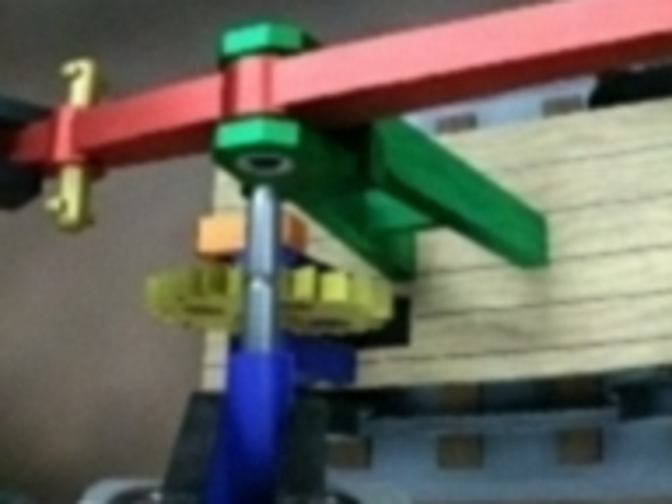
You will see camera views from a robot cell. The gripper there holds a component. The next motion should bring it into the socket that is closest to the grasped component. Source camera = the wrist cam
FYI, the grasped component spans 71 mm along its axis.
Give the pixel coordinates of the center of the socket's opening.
(265, 163)
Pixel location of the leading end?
(265, 189)
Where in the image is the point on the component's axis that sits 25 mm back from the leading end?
(261, 320)
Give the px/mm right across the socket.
5.0
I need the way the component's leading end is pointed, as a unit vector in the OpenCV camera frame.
[0.02, -0.94, 0.35]
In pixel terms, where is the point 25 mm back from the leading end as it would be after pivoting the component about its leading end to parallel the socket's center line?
(259, 320)
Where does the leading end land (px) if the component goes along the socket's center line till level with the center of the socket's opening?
(266, 148)
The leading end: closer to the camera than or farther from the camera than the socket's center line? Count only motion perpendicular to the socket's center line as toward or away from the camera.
closer
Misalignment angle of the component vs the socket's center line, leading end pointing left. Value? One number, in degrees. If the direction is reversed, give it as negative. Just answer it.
1
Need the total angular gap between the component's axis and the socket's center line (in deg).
2
